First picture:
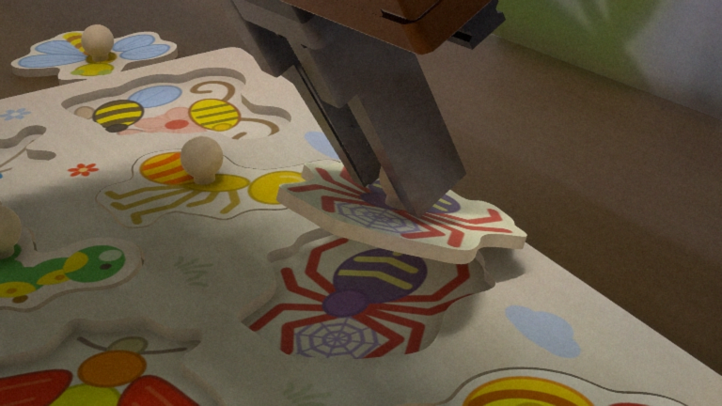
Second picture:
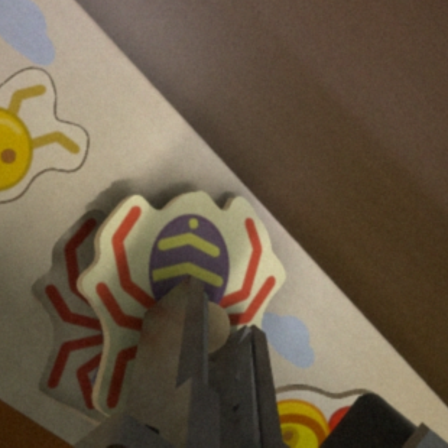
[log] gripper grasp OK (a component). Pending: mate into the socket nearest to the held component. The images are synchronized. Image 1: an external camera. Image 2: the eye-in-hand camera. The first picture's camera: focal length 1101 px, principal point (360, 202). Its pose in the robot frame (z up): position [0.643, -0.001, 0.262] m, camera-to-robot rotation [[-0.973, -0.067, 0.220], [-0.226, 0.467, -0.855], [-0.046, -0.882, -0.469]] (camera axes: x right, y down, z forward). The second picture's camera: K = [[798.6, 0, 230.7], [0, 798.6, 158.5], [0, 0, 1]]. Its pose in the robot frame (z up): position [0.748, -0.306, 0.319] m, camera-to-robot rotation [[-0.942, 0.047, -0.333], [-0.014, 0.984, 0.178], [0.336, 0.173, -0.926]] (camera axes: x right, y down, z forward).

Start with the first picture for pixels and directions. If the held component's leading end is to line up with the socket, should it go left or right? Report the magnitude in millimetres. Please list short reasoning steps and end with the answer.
Leading end at (401, 216), socket at (367, 284)
Gap along the axis ≈ 16.1 mm
Pushed straight in, it lands at (403, 272)
Its miss has a component of 36.0 px right
Scale that way ≈ 4.01 px/mm
Offset = 36.0 / 4.01 = 9.0 mm
Answer: 9.0 mm left

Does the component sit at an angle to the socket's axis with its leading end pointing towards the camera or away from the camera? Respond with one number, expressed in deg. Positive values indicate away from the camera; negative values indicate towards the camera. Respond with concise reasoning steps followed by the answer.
If it were straight, the component would be seen about 61° from end-on
It's seen about 75° from end-on
Its back end leans 75 - 61 = 14° away from the camera, so its leading end points towards the camera
Answer: -14

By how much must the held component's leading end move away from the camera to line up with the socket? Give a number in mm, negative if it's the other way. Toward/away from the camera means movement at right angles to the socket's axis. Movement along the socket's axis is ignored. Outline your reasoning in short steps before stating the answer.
The first picture: leading end at (401, 216), socket at (367, 284)
The second picture: leading end at (185, 308), socket at (141, 314)
Let g be the gap along the axis, d the offset away from the first picture's camera, and s the offset to the right in the first picture
s ≈ 9.0 mm
In the first picture it looks 16.1 mm out along the axis: 0.85 g + 0.53 d - 0.01 s = 16.1
In the second picture it looks 4.9 mm out along the axis: 0.42 g - 0.87 d + 0.27 s = 4.9
Solving: g = 16.0 mm, d = 4.9 mm
Answer: -4.9

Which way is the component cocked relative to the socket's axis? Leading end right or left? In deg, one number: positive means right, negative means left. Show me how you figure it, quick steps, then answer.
Leading end at (401, 216)
10 mm back along its center line: (412, 177)
If it were straight, that would be at (400, 180)
The difference has a component of 12.2 px right
At about 4.15 px/mm, that's 12.2 / 4.15 = 2.9 mm
Its back end leans asin(2.9 / 10) = 17° that way, so its leading end points left
Answer: -17
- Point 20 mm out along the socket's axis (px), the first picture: (364, 213)
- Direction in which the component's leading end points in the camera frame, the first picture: [-0.25, 0.94, 0.25]
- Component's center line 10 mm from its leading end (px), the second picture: (205, 309)
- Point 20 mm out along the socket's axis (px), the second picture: (160, 343)
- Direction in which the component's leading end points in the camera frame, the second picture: [-0.54, 0.12, 0.83]
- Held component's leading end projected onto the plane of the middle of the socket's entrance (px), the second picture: (168, 288)

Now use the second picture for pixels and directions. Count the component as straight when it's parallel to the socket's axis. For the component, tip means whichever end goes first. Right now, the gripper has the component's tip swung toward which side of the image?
Left

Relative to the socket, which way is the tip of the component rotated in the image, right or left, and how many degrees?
Left, 14 degrees

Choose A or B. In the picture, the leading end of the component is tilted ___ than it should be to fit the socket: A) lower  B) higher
A

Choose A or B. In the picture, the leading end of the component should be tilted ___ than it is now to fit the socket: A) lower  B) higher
B
